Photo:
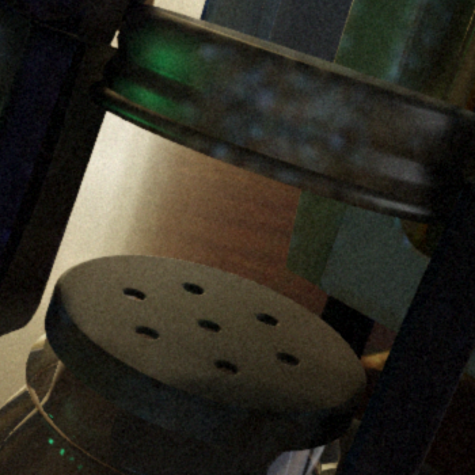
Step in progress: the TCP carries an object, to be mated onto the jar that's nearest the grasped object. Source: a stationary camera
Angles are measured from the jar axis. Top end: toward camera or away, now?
away
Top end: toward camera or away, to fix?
toward
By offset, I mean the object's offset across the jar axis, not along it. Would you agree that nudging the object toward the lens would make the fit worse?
Yes
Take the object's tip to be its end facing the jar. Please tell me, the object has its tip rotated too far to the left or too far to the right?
Too far to the left.
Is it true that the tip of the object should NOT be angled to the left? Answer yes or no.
yes
